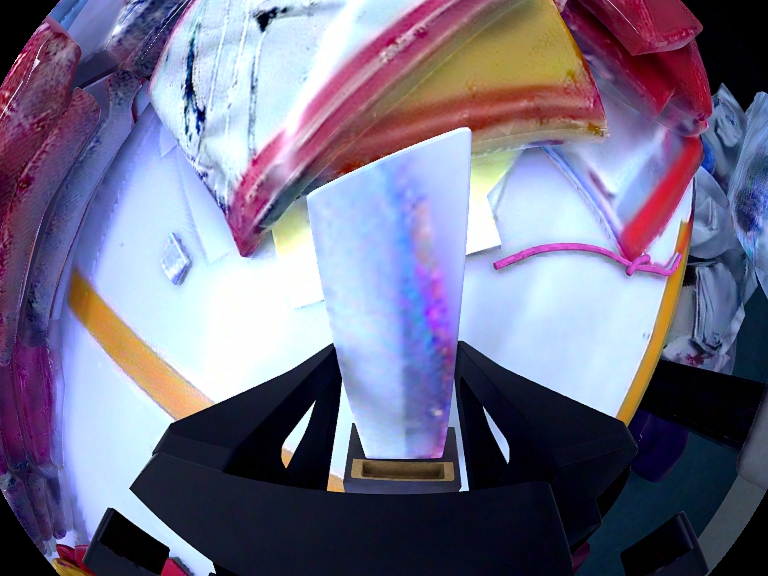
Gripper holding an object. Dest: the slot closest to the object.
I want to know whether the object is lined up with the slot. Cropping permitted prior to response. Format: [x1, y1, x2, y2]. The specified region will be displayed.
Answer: [150, 116, 610, 576]
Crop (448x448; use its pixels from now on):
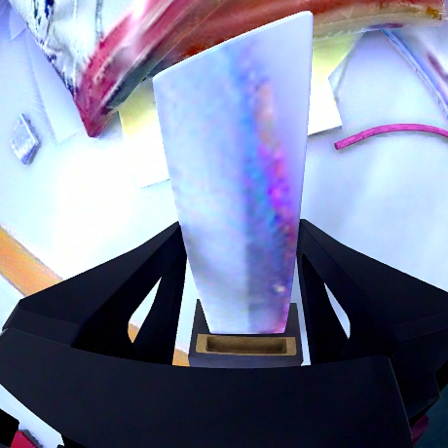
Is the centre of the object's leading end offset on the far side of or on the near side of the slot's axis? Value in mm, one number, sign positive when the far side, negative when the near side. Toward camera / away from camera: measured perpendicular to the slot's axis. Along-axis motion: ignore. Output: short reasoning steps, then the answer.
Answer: Leading end at (247, 329), slot at (246, 346)
Gap along the axis ≈ 8.3 mm
Pushed straight in, it lands at (246, 336)
Its miss has a component of 9.6 px to the far side
Scale that way ≈ 1.44 px/mm
Offset = 9.6 / 1.44 = 6.7 mm
Answer: 6.7
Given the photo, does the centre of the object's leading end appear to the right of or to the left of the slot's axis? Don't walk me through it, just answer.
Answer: left
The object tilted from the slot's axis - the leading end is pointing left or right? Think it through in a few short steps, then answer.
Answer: Leading end at (247, 329)
50 mm back along its center line: (247, 276)
If it were straight, that would be at (255, 276)
The difference has a component of 8.5 px left
At about 2.22 px/mm, that's 8.5 / 2.22 = 3.8 mm
Its tail end leans asin(3.8 / 50) = 4° that way, so its leading end points right
Answer: right
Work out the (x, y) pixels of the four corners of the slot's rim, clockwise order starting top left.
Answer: (207, 336), (286, 338), (287, 353), (205, 351)
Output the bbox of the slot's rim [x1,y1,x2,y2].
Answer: [205, 336, 287, 353]
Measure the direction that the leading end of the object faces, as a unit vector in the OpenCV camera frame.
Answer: [0.05, 0.88, 0.48]
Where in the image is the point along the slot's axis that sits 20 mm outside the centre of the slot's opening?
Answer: (249, 330)
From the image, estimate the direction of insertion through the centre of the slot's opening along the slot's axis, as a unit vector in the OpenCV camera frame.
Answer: [-0.03, 0.87, 0.49]
